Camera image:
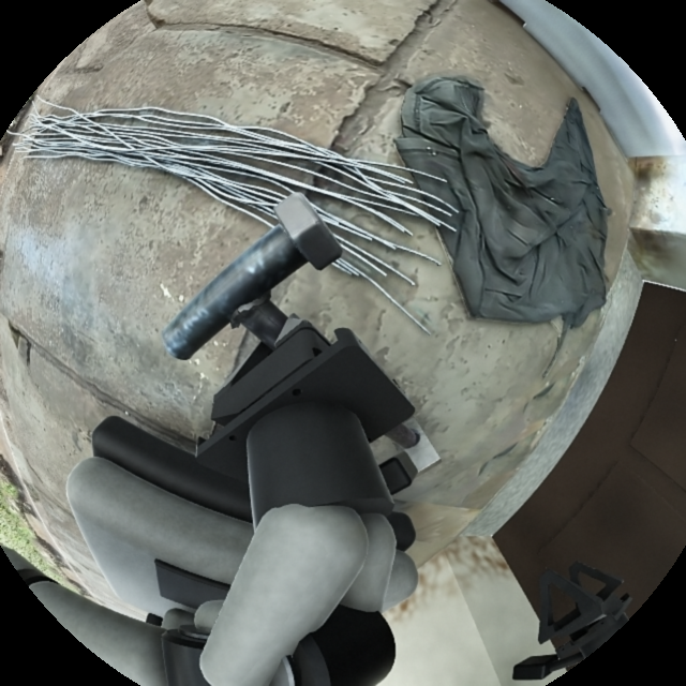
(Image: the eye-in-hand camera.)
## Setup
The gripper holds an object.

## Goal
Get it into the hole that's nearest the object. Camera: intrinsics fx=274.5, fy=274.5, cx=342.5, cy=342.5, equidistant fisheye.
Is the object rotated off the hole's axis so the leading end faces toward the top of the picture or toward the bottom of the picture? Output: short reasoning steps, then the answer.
Leading end at [407, 439]
50 mm back along its center line: [392, 427]
If it were straight, that would be at [398, 427]
The difference has a component of 1.9 px toward the top of the picture
At about 0.78 px/mm, that's 1.9 / 0.78 = 2.4 mm
Its back end leans asin(2.4 / 50) = 3° that way, so its leading end points toward the bottom of the picture
Final answer: Down
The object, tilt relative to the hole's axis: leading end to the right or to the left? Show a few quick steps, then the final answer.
Leading end at [407, 439]
50 mm back along its center line: [392, 427]
If it were straight, that would be at [398, 427]
The difference has a component of 6.8 px to the left
At about 0.83 px/mm, that's 6.8 / 0.83 = 8.2 mm
Its back end leans asin(8.2 / 50) = 9° that way, so its leading end points to the right
Final answer: Right
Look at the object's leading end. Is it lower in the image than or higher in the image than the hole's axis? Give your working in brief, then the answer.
Leading end at [407, 439], hole at [410, 437]
Gap along the axis ≈ 2.4 mm
Pushed straight in, it lands at [407, 440]
Its miss has a component of 2.3 px toward the bottom of the picture
Scale that way ≈ 0.69 px/mm
Offset = 2.3 / 0.69 = 3.3 mm
Final answer: Lower
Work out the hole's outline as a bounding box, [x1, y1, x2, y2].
[400, 428, 419, 446]
